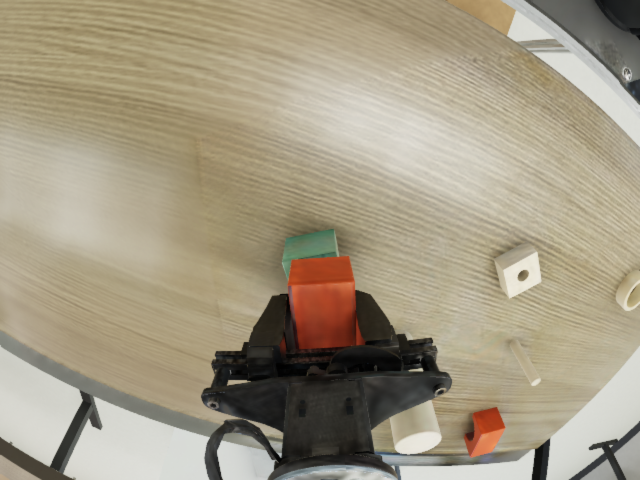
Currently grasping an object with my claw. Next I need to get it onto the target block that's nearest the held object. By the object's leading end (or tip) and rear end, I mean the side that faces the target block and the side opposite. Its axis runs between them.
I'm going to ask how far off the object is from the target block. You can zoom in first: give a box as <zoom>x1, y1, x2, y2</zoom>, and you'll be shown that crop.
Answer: <zoom>230, 240, 390, 400</zoom>
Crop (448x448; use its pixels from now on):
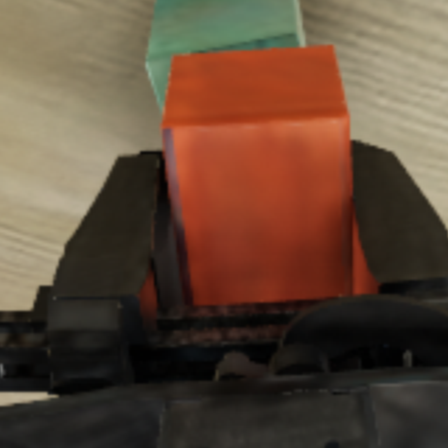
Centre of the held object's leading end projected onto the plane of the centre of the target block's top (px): (262, 167)

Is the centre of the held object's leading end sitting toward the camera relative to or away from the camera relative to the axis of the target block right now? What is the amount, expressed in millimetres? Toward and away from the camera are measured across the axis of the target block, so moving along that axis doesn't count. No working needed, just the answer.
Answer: Toward, 0.3 mm
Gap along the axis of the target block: 6.2 mm
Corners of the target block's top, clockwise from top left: (142, 62), (299, 31), (350, 257), (216, 280)

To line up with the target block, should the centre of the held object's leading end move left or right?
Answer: Left

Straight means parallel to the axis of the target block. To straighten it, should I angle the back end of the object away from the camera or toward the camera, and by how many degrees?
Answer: Away from the camera, 9 degrees

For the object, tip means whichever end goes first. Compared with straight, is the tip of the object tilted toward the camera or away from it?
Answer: The tip is tilted 9° away from the camera.

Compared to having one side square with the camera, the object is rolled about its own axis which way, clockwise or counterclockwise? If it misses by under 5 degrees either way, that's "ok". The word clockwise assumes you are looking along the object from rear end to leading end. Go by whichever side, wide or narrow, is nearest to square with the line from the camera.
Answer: ok

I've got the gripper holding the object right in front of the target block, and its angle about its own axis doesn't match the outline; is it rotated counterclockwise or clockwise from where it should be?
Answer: It's rotated 9° clockwise from where it should be.

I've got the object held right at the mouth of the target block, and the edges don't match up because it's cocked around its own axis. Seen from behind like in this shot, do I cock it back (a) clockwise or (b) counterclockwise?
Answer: b
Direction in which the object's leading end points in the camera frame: [-0.01, -0.32, 0.95]
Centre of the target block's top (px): (254, 168)
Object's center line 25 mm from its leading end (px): (265, 255)
